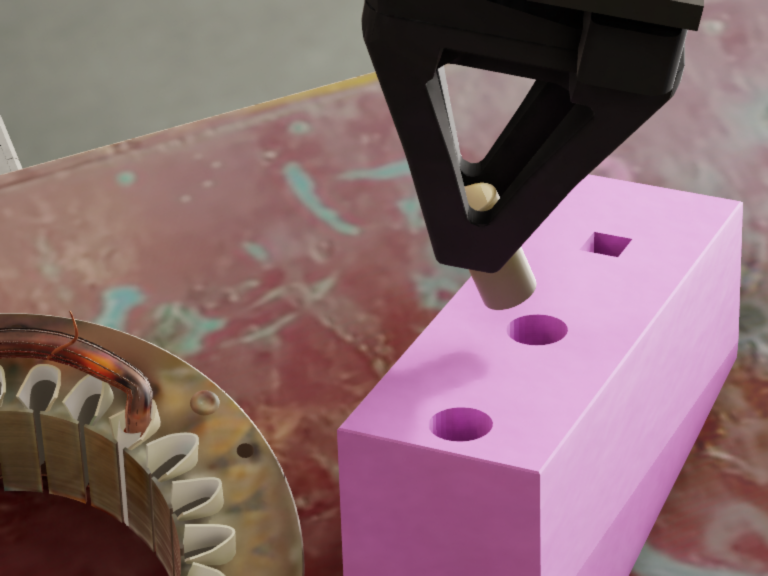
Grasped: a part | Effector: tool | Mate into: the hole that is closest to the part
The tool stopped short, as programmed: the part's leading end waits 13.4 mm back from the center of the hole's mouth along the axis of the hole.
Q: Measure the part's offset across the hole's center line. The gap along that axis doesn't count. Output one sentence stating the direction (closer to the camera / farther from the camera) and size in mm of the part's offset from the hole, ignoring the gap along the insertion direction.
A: The part is 5.9 mm closer to the camera.

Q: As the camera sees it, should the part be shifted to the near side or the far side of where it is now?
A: the far side

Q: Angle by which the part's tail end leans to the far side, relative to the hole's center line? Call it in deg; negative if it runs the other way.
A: -5

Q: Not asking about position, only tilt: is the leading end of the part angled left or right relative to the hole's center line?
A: right

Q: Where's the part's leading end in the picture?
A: x=510, y=292

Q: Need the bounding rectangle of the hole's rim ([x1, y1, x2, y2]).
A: [506, 314, 567, 345]

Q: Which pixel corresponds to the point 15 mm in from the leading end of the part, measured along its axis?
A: x=487, y=241

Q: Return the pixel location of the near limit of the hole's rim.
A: x=537, y=345

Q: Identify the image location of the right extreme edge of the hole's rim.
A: x=567, y=329

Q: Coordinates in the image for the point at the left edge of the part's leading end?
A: x=483, y=300

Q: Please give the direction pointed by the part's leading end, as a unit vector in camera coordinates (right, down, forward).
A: [0.36, 0.77, 0.52]

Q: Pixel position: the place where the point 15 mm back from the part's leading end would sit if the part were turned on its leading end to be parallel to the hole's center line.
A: x=509, y=235
